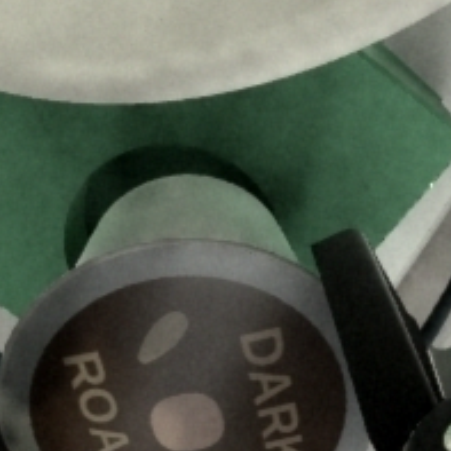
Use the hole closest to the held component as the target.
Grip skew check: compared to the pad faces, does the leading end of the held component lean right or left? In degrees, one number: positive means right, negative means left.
-1
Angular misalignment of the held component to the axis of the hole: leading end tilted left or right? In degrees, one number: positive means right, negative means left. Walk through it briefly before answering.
Leading end at [187, 270]
30 mm back along its center line: [186, 360]
If it were straight, that would be at [161, 356]
The difference has a component of 24.9 px right
At about 6.78 px/mm, that's 24.9 / 6.78 = 3.7 mm
Its back end leans asin(3.7 / 30) = 7° that way, so its leading end points left
Answer: -7
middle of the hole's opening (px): [170, 251]
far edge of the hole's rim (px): [141, 341]
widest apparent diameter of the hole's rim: 220 px
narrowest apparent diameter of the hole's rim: 200 px
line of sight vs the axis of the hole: 25 deg
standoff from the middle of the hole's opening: 8.3 mm
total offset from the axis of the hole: 4.3 mm
